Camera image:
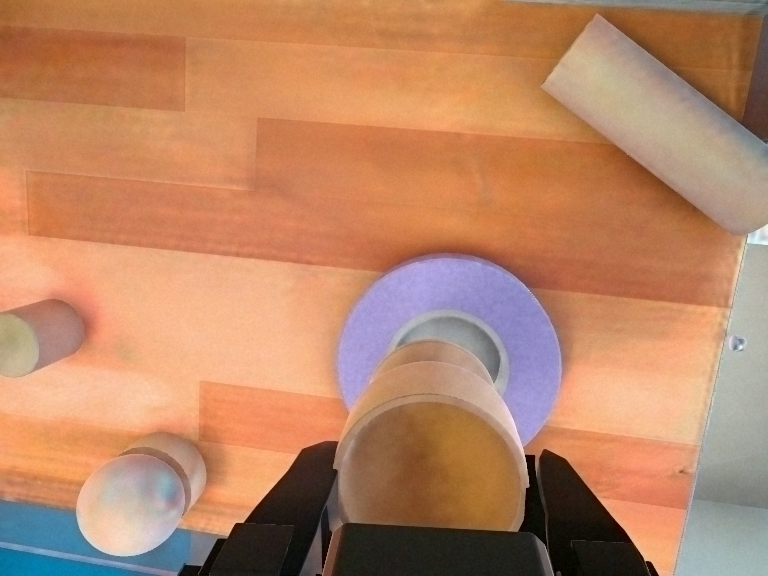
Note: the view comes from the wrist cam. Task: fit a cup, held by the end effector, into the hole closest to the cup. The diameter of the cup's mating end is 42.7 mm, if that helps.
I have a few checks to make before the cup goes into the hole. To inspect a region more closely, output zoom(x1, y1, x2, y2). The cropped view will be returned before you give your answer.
zoom(280, 230, 600, 550)
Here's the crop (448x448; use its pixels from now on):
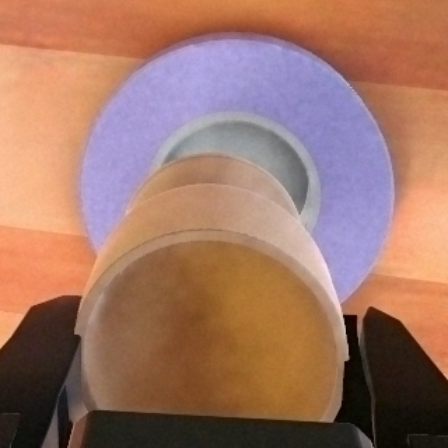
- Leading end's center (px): (211, 238)
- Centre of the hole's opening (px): (232, 195)
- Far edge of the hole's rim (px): (228, 267)
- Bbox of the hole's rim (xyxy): [156, 120, 311, 268]
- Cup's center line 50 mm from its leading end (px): (208, 345)
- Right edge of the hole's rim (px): (311, 201)
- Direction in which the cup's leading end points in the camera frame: [0.10, -0.16, 0.98]
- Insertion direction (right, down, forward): [0.12, -0.19, 0.98]
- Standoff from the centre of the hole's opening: 37 mm
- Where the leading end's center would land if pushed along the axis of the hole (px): (216, 188)
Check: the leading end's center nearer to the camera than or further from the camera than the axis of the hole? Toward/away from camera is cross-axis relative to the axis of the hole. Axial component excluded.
Nearer
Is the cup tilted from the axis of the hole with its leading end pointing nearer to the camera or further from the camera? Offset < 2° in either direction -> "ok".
ok
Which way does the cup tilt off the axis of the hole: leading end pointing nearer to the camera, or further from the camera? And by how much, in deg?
Further, 1°
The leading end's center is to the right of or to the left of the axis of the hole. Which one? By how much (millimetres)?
Left, 5 mm
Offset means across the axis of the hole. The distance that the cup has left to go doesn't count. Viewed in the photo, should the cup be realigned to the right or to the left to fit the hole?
Right
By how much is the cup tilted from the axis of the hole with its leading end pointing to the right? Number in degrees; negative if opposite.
-1
